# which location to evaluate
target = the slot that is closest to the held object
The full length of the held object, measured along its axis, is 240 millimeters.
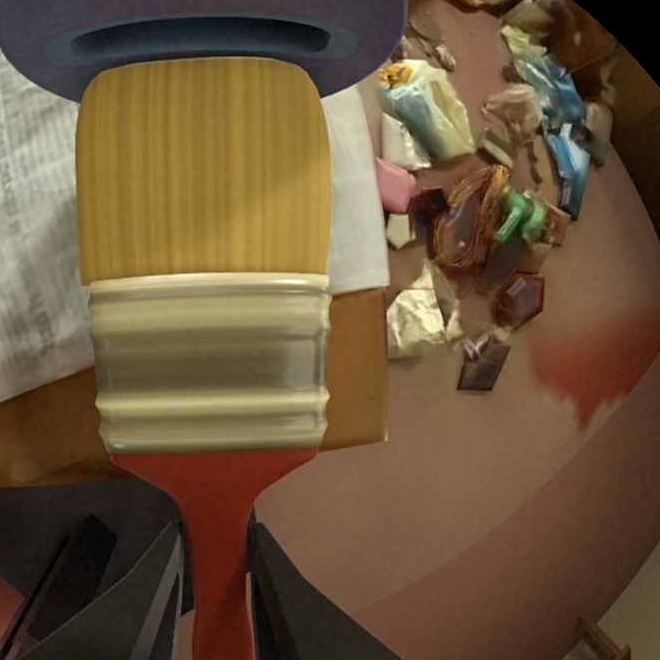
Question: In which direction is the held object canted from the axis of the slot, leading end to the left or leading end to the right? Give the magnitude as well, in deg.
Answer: 0°
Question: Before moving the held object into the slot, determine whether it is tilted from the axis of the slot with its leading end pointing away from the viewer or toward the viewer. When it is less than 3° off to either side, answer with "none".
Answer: none
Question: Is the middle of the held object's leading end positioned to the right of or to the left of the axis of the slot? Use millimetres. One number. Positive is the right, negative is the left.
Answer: 0.3
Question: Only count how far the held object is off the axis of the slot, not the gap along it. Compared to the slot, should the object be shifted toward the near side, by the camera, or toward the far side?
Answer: Toward the near side, 8.9 mm.
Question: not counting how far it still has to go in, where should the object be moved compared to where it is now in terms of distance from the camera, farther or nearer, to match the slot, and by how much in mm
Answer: nearer, 8.9 mm
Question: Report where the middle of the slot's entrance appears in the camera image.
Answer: [199, 34]
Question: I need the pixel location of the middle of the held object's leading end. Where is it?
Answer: [200, 59]
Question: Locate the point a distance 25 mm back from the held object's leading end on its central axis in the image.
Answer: [199, 137]
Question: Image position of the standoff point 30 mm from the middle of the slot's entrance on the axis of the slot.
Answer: [197, 132]
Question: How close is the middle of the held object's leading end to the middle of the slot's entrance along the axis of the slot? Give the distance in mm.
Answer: 1.5 mm
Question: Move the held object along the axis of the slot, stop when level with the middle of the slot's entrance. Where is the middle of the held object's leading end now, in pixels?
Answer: [200, 54]
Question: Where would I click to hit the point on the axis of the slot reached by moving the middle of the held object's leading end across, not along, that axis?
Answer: [199, 38]
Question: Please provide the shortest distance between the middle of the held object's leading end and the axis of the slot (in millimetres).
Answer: 8.9
